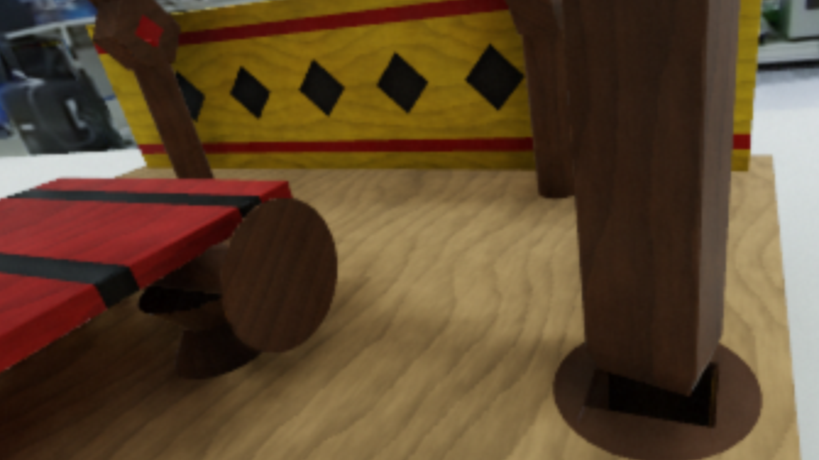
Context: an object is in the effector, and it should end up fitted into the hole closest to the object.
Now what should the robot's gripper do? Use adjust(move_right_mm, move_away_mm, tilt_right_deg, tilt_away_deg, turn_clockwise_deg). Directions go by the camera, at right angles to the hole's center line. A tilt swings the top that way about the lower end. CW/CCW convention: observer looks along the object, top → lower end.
adjust(-0.1, 0.0, 0, -2, -14)
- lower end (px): x=653, y=365
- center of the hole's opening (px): x=652, y=383
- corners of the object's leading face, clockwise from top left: x=622, y=335, x=714, y=359, x=691, y=400, x=593, y=370
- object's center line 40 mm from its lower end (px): x=651, y=60
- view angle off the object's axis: 53°
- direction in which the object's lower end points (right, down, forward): [0.12, 0.90, 0.42]
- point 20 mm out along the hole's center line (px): x=651, y=258
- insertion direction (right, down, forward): [0.12, 0.88, 0.45]
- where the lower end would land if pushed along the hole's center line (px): x=653, y=384
